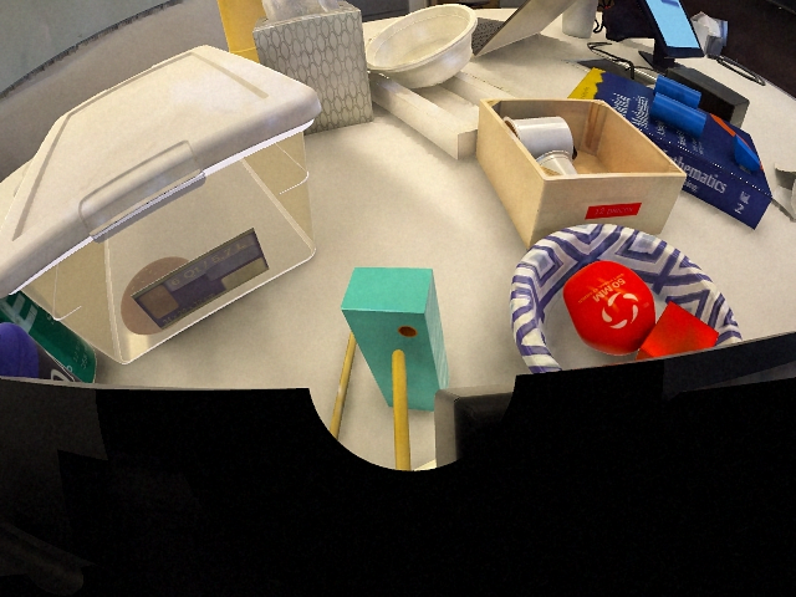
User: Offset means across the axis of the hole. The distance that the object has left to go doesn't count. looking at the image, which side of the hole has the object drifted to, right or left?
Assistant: left
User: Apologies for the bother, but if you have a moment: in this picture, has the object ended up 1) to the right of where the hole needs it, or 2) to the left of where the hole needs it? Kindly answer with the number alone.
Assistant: 2
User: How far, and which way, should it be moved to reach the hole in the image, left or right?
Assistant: 1.7 mm right
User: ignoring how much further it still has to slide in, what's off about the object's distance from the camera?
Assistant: it's too far
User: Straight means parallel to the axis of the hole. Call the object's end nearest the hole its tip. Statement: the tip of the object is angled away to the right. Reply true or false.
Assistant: false
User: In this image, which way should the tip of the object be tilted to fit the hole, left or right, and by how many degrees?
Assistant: Right, 12.8 degrees
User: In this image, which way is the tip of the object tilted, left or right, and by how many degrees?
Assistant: Left, 12.8 degrees
